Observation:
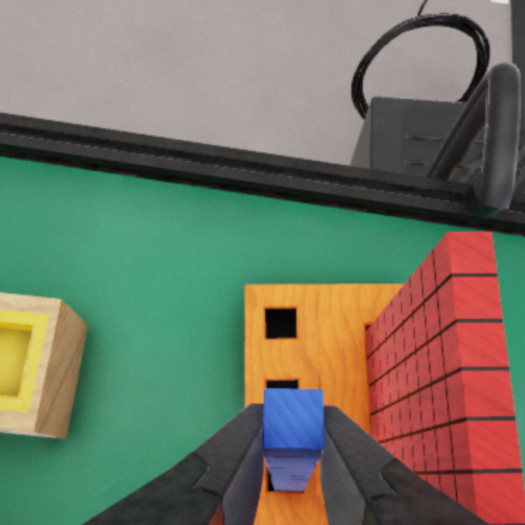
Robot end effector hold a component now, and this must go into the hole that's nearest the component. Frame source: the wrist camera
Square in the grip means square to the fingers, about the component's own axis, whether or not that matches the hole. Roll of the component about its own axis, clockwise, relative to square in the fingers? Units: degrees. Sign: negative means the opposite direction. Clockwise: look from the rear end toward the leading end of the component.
0
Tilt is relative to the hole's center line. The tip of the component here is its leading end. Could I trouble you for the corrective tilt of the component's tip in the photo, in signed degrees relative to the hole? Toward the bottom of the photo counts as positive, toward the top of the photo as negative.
-5°
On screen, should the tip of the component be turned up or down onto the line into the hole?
up
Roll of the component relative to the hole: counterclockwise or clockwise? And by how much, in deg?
clockwise, 2°
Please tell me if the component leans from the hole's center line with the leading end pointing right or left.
right
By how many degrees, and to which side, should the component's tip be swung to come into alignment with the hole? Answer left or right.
4 degrees, left
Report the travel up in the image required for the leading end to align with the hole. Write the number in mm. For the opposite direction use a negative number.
0
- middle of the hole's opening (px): (284, 473)
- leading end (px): (289, 474)
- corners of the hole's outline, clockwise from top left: (266, 455), (301, 455), (302, 492), (267, 492)
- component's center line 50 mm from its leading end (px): (290, 462)
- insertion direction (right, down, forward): [-0.04, 0.27, 0.96]
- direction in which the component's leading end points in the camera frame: [0.02, 0.35, 0.94]
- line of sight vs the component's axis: 5°
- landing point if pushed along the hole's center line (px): (289, 474)
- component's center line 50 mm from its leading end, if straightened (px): (299, 473)
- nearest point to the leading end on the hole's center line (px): (284, 473)
